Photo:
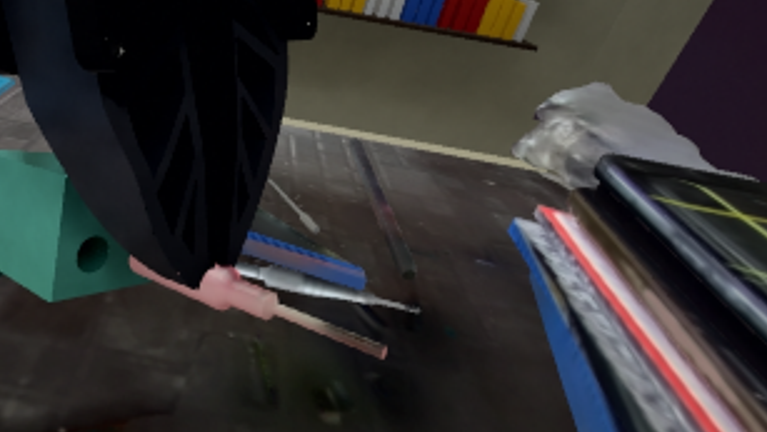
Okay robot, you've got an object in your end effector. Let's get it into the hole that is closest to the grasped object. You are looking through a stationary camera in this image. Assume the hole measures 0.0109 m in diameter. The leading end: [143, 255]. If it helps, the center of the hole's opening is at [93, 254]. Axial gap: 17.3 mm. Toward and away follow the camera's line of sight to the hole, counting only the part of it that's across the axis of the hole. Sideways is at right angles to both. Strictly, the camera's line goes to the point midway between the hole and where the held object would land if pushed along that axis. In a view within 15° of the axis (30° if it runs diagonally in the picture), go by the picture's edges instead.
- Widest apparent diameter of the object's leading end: 38 px
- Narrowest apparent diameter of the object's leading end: 26 px
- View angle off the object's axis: 47°
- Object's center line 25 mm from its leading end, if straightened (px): [213, 283]
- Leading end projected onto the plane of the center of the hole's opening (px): [104, 238]

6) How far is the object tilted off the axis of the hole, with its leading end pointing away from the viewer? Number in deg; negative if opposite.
-2

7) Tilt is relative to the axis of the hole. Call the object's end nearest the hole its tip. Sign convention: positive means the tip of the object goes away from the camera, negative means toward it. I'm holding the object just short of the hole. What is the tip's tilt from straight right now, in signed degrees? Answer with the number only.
-2

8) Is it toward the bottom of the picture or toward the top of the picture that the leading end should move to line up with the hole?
Down

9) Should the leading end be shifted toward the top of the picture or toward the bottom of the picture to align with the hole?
Down
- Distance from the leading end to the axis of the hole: 5.5 mm
